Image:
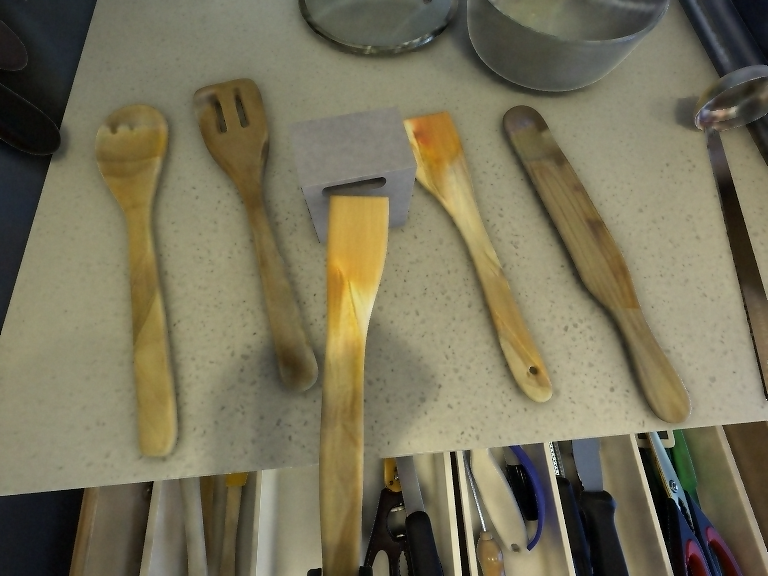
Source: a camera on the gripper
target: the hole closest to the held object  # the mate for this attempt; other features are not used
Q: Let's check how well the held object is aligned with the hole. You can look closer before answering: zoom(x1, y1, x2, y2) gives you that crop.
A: zoom(220, 100, 580, 460)
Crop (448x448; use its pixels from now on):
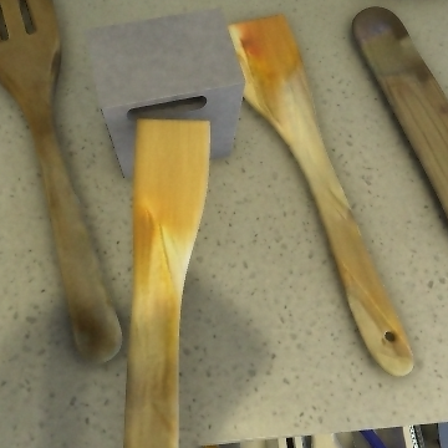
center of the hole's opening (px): (167,108)
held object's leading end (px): (173,120)
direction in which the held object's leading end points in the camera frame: [-0.01, -0.95, 0.33]
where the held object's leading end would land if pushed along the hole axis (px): (171,110)
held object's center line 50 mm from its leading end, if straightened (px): (196,207)

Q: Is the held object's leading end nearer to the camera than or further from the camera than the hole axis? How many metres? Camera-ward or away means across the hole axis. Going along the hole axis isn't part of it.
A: further, 0.0026 m

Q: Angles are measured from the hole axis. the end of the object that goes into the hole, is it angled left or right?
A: right

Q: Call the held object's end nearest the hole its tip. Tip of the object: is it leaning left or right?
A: Right.

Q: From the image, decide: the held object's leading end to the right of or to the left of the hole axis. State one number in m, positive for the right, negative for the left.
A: 0.0017

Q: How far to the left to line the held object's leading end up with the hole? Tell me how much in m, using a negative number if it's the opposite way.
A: 0.0017

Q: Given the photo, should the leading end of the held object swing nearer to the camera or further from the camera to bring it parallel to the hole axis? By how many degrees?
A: nearer, 3°

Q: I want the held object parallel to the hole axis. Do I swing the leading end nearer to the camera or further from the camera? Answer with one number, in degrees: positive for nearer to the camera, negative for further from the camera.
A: 3
